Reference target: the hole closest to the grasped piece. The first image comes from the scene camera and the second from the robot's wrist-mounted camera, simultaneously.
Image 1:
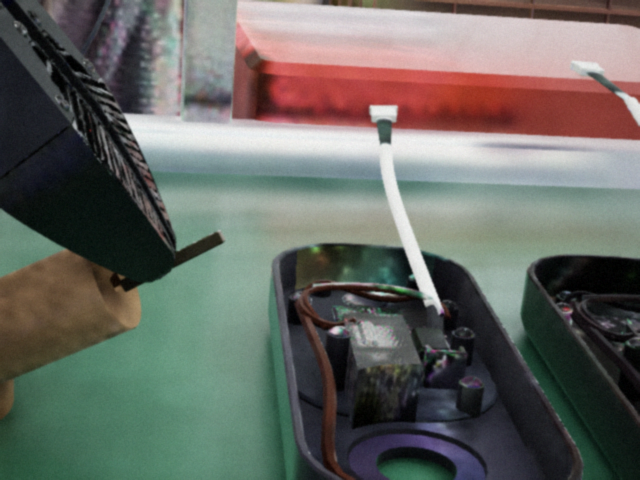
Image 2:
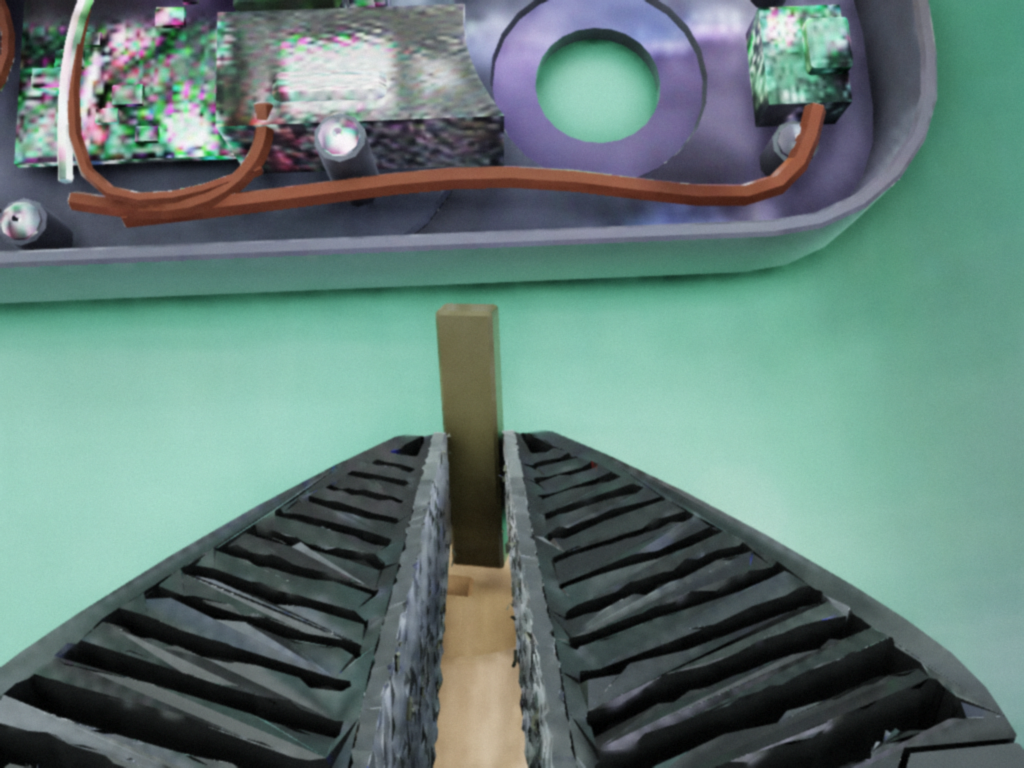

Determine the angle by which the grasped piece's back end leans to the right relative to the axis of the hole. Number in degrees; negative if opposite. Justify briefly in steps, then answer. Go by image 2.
Leading end at x=481, y=560
30 mm back along its center line: x=466, y=307
If it were straight, that would be at x=510, y=306
The difference has a component of 43.2 px to the left
At about 9.69 px/mm, that's 43.2 / 9.69 = 4.5 mm
Its back end leans asin(4.5 / 30) = 9° that way, so its leading end points to the right
Answer: -9

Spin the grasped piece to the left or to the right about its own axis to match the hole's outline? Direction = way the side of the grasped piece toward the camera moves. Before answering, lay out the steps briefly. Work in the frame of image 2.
Across its leading end, its midline runs from x=456, y=558 to x=506, y=562
Matched to the hole, that would run from x=455, y=561 to x=507, y=560
So it's rolled about 11° to the left
Answer: right

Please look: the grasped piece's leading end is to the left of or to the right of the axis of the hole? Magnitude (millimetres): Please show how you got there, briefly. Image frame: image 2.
Leading end at x=481, y=560, hole at x=443, y=583
Gap along the axis ≈ 3.1 mm
Pushed straight in, it lands at x=478, y=583
Its miss has a component of 34.9 px to the right
Scale that way ≈ 8.69 px/mm
Offset = 34.9 / 8.69 = 4.0 mm
Answer: right, 4.0 mm

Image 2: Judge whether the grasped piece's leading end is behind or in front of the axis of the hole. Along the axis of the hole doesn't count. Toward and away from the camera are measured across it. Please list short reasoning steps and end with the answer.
Image 2: leading end at x=481, y=560, hole at x=443, y=583
Image 1: leading end at x=123, y=285, hole at x=116, y=281
Let g be the gap along the axis, d the offset away from image 2's camera, and s the offset to the right in image 2
s ≈ 4.0 mm
In image 2 it looks 2.9 mm out along the axis: 0.85 g + 0.52 d - 0.01 s = 2.9
In image 1 it looks 1.8 mm across the axis (down is positive): 0.97 d + 0.25 s = 1.8
Solving: g = 3.0 mm, d = 0.8 mm
Answer: behind

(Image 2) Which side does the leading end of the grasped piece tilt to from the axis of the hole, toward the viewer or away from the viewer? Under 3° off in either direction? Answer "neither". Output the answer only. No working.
neither

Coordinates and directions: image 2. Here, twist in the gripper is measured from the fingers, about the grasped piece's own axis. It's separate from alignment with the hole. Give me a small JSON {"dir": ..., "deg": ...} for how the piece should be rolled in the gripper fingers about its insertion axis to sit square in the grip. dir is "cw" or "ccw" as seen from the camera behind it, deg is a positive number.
{"dir": "ccw", "deg": 14}
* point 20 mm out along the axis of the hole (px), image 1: x=180, y=254
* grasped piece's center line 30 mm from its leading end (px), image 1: x=222, y=235
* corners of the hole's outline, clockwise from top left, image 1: x=115, y=270, x=122, y=283, x=116, y=293, x=109, y=279
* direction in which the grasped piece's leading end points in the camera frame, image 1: [-0.89, 0.45, 0.07]
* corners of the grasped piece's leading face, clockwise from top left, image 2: x=460, y=550, x=510, y=554, x=503, y=571, x=451, y=566
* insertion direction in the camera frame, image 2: [-0.11, 0.94, 0.32]
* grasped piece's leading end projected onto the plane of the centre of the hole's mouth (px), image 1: x=114, y=289
